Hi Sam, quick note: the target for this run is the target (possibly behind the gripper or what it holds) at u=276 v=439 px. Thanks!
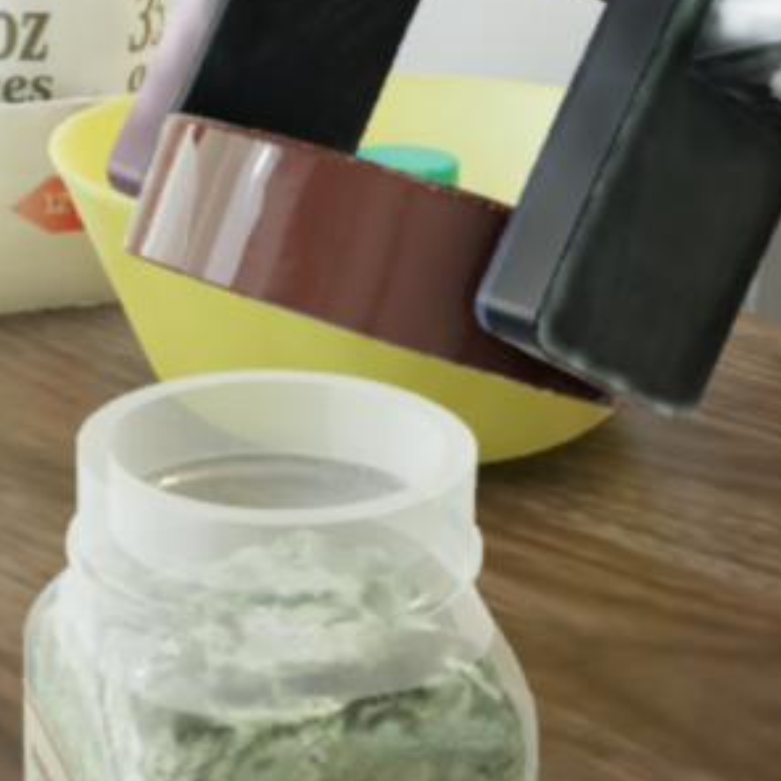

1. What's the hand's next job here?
Swing the held object's tail end 16.1° left and 16.6° toward the camera, pivoting on its lower end. Move the held object 8 mm left and 13 mm away from the camera. Then guide it straight on.
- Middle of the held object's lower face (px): [371, 328]
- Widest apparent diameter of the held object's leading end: 529 px
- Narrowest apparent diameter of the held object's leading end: 19 px
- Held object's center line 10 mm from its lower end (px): [407, 217]
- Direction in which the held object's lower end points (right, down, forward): [-0.31, 0.95, 0.03]
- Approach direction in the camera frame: [-0.02, 0.95, 0.31]
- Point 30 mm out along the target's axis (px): [283, 128]
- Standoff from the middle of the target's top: 16 mm
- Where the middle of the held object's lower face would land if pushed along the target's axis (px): [365, 497]
